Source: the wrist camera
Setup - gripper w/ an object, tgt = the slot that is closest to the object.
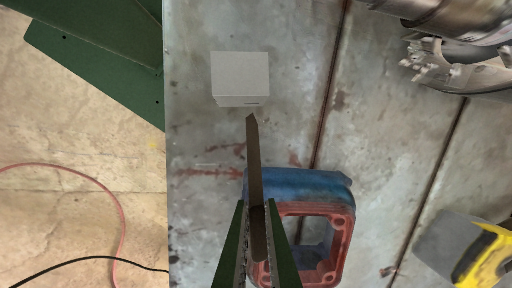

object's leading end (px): (251,112)
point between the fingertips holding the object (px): (256,214)
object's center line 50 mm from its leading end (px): (254,173)
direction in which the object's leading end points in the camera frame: [-0.06, -1.00, -0.02]
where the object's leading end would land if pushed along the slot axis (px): (251,102)
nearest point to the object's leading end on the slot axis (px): (252,113)

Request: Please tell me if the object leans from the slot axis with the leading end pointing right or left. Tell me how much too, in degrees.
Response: left, 1.1 degrees

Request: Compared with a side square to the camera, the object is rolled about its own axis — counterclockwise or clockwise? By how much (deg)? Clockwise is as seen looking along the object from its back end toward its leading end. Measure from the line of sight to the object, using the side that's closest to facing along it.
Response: Can't tell exactly from this view: somewhere between 47.0 degrees clockwise and 10.0 degrees clockwise. I'd look again from closer, or from another side.

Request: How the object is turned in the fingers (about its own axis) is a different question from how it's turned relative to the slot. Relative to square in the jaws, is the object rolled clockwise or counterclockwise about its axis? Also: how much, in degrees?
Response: Can't tell exactly from this view: probably between 53.0 degrees clockwise and 16.0 degrees clockwise. I'd look again from closer, or from another side.

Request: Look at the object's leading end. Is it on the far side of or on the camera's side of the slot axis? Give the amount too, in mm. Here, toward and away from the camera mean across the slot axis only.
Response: Hard to tell from this view: somewhere between 12.0 mm to the camera's side and 2.0 mm to the far side. I'd look again from closer, or from another side.

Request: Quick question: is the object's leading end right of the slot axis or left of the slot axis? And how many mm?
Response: left, 0.5 mm

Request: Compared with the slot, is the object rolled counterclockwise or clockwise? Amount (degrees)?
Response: Hard to tell from this view: somewhere between 24.0 degrees clockwise and 13.0 degrees counterclockwise. I'd look again from closer, or from another side.
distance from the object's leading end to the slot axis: 3.7 mm
